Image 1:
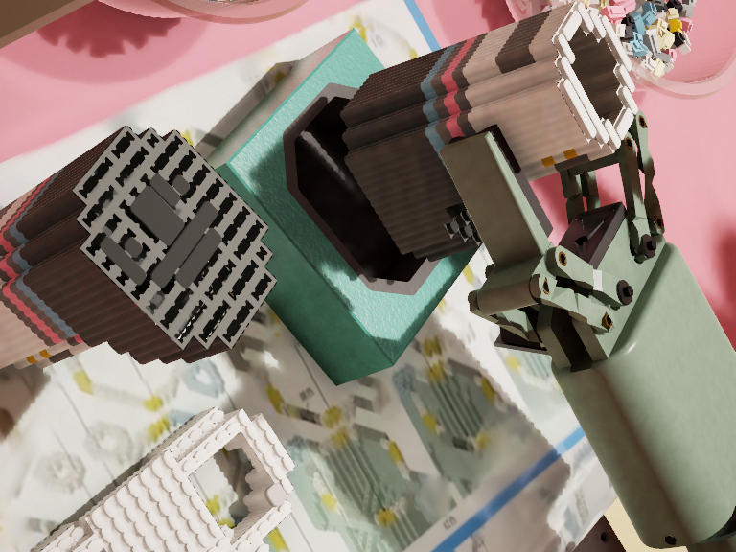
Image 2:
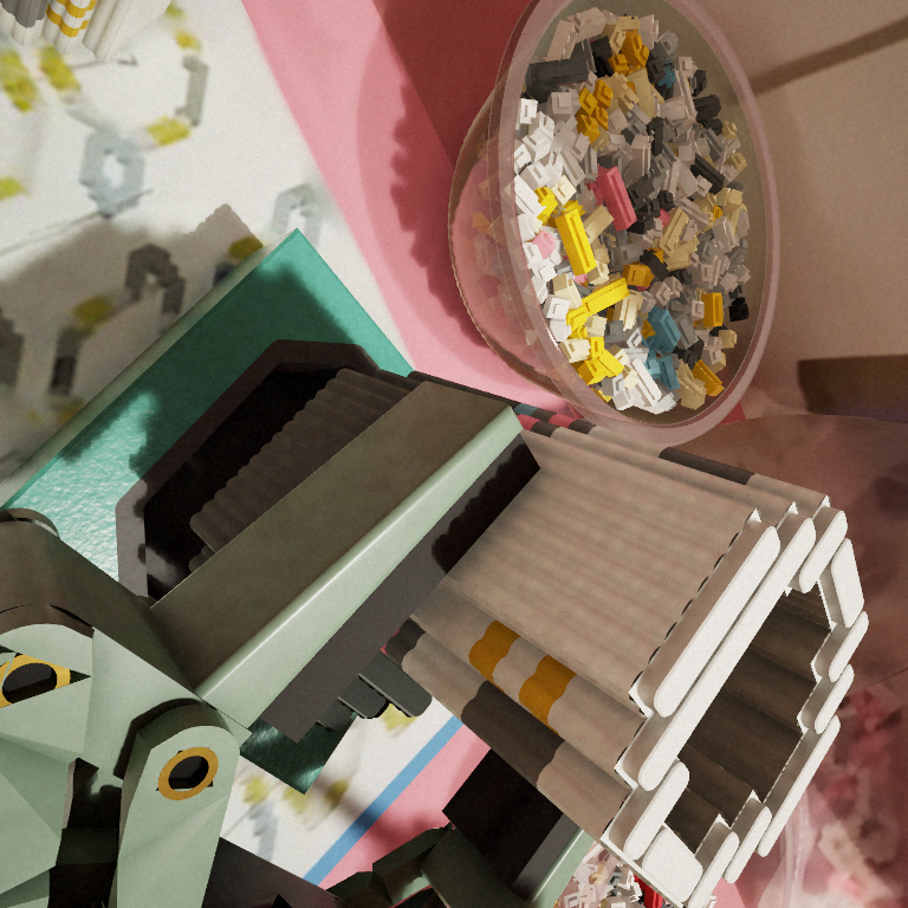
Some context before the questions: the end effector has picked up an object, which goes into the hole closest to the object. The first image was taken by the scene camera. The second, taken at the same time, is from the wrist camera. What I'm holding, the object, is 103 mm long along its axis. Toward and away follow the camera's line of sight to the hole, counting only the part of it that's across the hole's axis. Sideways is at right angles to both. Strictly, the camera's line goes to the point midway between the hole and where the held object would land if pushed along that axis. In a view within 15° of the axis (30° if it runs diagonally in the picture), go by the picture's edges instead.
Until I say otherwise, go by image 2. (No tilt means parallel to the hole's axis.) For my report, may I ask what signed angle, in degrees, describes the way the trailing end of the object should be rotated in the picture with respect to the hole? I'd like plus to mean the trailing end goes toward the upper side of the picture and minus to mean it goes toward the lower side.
+12°
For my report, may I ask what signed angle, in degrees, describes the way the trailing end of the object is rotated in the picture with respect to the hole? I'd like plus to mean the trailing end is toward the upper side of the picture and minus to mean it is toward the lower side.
-12°
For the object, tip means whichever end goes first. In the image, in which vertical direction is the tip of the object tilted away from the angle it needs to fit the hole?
Up
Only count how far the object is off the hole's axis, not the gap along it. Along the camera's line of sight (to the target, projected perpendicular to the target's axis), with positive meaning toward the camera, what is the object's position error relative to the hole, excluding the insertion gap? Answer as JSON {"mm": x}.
{"mm": -3.6}
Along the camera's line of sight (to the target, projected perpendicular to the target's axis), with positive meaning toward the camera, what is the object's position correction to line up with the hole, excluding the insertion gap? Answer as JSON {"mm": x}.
{"mm": 3.6}
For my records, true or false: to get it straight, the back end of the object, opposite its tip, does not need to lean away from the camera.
True
